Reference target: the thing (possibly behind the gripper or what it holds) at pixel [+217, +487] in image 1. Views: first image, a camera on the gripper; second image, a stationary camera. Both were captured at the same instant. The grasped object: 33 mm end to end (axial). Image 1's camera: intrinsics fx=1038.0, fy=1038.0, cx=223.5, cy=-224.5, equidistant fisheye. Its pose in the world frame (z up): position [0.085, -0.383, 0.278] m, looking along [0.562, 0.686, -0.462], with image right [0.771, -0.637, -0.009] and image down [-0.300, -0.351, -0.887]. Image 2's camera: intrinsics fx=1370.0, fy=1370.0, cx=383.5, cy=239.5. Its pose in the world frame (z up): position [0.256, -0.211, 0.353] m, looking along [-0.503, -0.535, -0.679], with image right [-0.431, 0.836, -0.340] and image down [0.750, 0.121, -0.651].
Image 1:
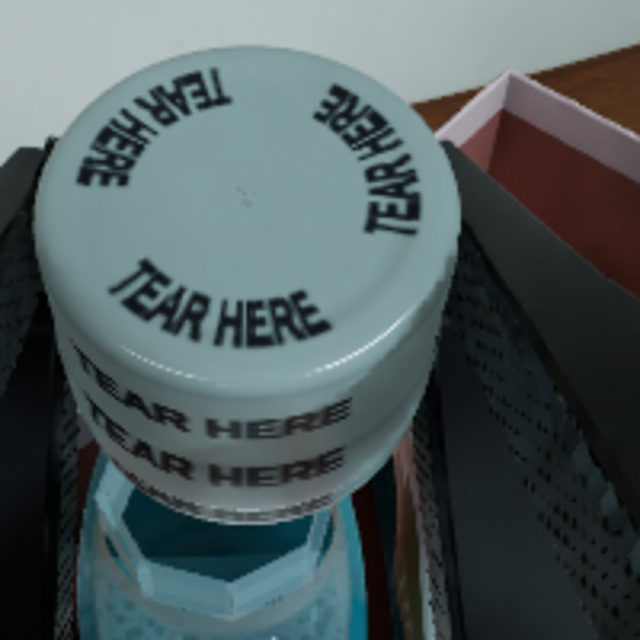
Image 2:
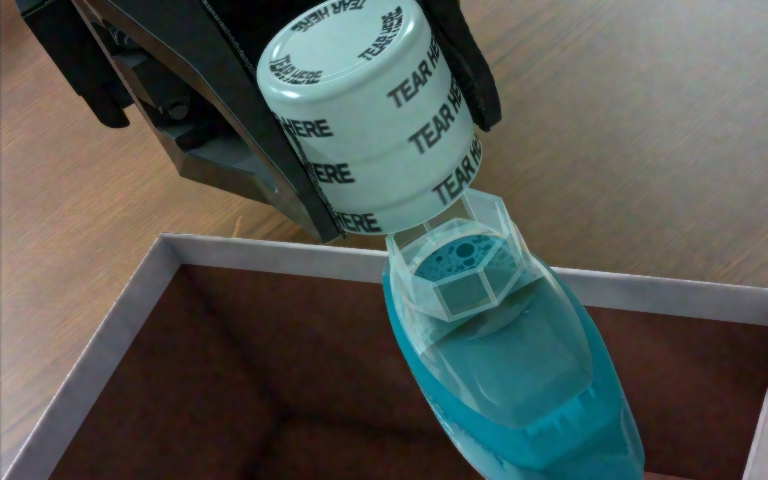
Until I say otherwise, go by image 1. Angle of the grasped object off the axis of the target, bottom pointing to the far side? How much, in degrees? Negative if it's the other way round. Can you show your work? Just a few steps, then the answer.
If it were straight, the grasped object would be seen about 29° from end-on
It's seen about 24° from end-on
Its upper end leans 29 - 24 = 5° to the near side, so its bottom points to the far side
So: 5

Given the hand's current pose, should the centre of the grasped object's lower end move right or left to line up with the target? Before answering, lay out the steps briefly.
Bottom at [248, 374], target at [217, 487]
Gap along the axis ≈ 21.1 mm
Pushed straight on, it lands at [247, 462]
Its miss has a component of 29.6 px right
Scale that way ≈ 9.16 px/mm
Offset = 29.6 / 9.16 = 3.2 mm
So: left

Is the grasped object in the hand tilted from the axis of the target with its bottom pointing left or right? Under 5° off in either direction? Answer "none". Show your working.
Bottom at [248, 374]
30 mm back along its center line: [247, 213]
If it were straight, that would be at [252, 181]
The difference has a component of 5.6 px left
At about 13.59 px/mm, that's 5.6 / 13.59 = 0.4 mm
Its upper end leans asin(0.4 / 30) = 1° that way, so its bottom points right
So: none

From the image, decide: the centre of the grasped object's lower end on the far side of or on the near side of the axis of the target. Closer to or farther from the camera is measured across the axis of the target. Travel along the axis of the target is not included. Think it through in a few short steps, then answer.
Image 1: bottom at [248, 374], target at [217, 487]
Image 2: bottom at [403, 179], target at [446, 235]
Let g be the gap along the axis, d the offset away from image 1's camera, and s the offset to the right in image 1
s ≈ 3.2 mm
In image 1 it looks 11.1 mm out along the axis: 0.39 g + 0.92 d - 0.03 s = 11.1
In image 2 it looks 12.8 mm out along the axis: 0.72 g - 0.69 d - 0.08 s = 12.8
Solving: g = 21.2 mm, d = 3.2 mm
So: far side
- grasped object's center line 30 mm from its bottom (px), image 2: [341, 50]
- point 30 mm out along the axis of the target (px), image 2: [395, 127]
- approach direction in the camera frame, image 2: [0.34, 0.65, 0.68]
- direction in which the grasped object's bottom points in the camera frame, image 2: [0.36, 0.71, 0.60]
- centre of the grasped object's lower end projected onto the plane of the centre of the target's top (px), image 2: [438, 252]

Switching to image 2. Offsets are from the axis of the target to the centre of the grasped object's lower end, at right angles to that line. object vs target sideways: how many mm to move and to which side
2.8 mm, right
